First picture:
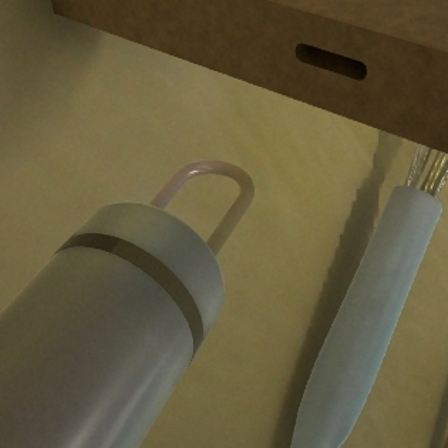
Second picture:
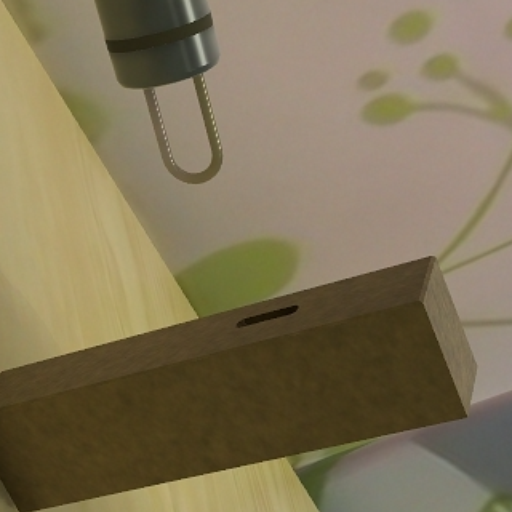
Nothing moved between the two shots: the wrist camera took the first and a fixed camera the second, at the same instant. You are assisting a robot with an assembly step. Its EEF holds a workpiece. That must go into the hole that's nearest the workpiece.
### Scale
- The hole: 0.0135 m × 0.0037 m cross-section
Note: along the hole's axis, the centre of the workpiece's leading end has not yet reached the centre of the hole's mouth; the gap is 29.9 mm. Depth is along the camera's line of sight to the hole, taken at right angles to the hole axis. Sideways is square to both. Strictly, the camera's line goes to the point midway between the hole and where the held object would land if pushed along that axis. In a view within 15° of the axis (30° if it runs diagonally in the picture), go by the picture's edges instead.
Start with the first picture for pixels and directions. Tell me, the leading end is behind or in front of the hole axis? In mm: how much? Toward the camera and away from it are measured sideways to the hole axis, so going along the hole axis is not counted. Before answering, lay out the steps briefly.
The first picture: leading end at (229, 164), hole at (330, 61)
The second picture: leading end at (199, 183), hole at (266, 316)
Let g be the gap along the axis, d the offset away from the first picture's camera, and s the offset to the right in the first picture
s ≈ 0.2 mm
In the first picture it looks 20.2 mm out along the axis: 0.63 g + 0.78 d = 20.2
In the second picture it looks 27.4 mm out along the axis: 0.93 g - 0.2 d - 0.31 s = 27.4
Solving: g = 29.9 mm, d = 1.7 mm
Answer: behind, 1.7 mm

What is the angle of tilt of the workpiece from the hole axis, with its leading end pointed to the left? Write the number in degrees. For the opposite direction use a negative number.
5

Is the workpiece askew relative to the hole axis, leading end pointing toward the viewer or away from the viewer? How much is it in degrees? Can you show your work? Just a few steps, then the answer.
If it were straight, the workpiece would be seen about 51° from end-on
It's seen about 44° from end-on
Its back end leans 51 - 44 = 7° toward the viewer, so its leading end points away from the viewer
Answer: away, 7 degrees
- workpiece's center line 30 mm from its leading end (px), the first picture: (115, 316)
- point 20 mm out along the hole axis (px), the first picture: (269, 122)
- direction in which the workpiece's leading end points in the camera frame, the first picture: [0.43, -0.50, 0.75]
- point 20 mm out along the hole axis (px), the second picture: (226, 226)
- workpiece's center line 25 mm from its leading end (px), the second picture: (164, 50)
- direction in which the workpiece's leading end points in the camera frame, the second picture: [0.23, 0.89, 0.39]
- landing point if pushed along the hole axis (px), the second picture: (261, 321)
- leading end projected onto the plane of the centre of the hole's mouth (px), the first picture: (325, 68)
